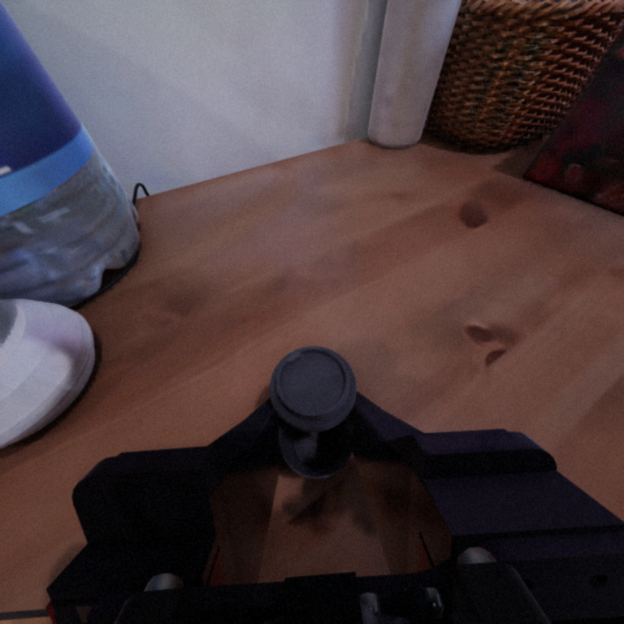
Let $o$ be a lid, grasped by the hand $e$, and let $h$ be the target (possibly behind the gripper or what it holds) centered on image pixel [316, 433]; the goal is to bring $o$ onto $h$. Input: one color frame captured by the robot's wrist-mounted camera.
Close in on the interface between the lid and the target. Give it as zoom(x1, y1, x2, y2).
zoom(190, 200, 490, 500)
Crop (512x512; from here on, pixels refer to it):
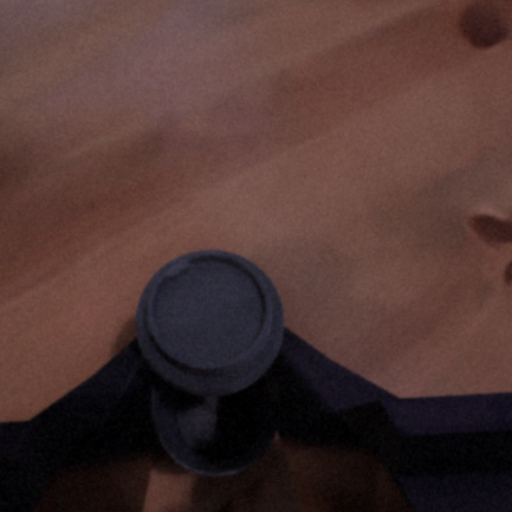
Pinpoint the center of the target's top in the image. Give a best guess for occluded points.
(215,398)
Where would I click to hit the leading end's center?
(209,318)
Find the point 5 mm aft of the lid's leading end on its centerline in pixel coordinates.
(209,309)
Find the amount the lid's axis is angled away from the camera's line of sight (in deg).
23 degrees
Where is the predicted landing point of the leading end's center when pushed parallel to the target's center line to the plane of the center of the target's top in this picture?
(209,324)
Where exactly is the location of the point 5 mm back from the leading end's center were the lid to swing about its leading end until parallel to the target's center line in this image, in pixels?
(209,311)
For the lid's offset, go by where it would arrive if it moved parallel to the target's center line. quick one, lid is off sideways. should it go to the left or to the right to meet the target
to the right
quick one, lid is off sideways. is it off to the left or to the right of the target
to the left
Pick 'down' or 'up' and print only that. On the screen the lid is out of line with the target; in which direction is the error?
up
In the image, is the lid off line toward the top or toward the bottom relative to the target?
Toward the top
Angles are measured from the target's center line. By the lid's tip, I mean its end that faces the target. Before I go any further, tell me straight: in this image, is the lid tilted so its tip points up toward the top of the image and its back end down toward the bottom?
No
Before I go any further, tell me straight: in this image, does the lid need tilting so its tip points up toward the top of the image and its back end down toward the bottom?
Yes
